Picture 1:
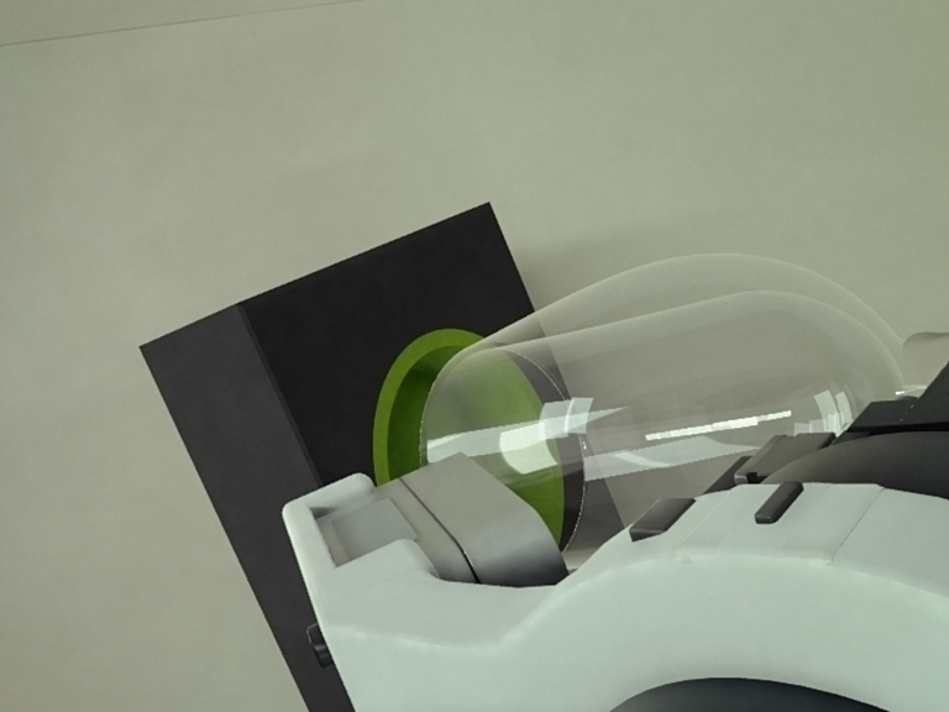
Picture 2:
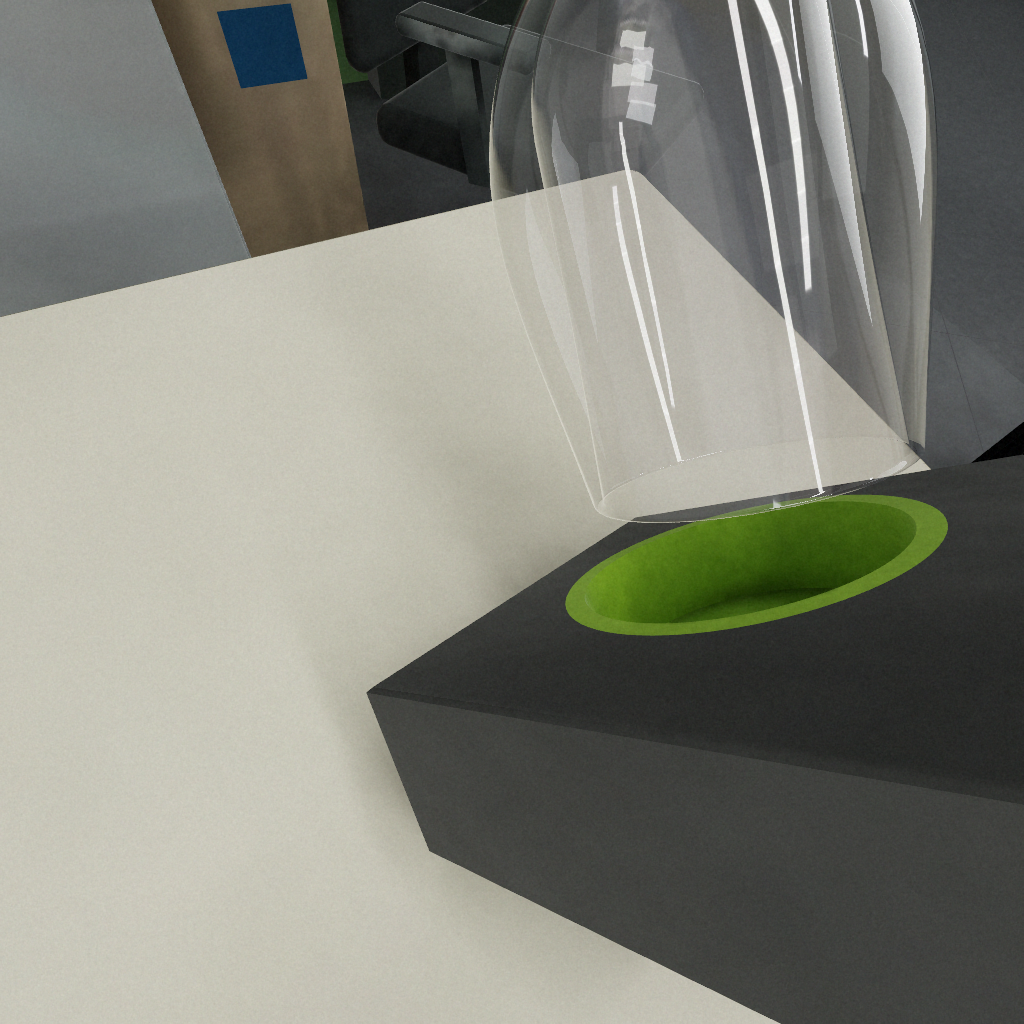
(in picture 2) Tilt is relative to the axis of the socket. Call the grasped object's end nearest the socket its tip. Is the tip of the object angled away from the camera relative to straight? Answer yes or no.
yes

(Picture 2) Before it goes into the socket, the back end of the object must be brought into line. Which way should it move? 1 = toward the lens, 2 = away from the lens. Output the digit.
2

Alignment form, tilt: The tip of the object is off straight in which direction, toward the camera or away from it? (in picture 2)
The tip is off straight by 2° away from the camera.

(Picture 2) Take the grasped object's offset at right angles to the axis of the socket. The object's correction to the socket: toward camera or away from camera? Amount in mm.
Away from camera, 5 mm.

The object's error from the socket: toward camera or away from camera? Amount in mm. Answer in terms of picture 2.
Toward camera, 5 mm.

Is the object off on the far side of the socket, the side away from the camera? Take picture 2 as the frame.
No

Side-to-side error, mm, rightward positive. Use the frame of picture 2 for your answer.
6 mm

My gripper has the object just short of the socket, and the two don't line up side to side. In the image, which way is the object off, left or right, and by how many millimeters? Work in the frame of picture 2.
Right, 6 mm

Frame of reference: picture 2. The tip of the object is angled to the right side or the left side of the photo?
It is angled to the left side.

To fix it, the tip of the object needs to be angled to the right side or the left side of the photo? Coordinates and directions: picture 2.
It needs to be angled to the right side.
